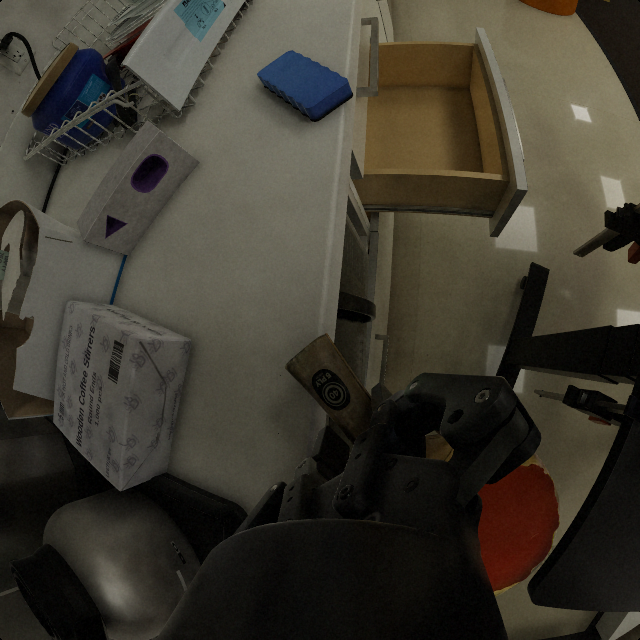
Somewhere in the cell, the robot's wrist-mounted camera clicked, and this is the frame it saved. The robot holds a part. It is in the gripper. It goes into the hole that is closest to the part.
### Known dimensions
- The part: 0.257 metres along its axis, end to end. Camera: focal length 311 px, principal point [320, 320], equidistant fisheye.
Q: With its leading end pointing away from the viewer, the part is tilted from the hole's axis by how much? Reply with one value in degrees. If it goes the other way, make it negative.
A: -7
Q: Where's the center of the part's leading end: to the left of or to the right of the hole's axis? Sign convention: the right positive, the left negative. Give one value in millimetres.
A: -0.3
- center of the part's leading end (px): [305, 349]
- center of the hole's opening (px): [149, 173]
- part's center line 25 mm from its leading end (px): [329, 382]
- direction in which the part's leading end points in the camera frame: [-0.60, -0.78, 0.16]
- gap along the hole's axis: 242.7 mm
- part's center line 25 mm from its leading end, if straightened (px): [332, 379]
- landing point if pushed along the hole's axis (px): [149, 173]
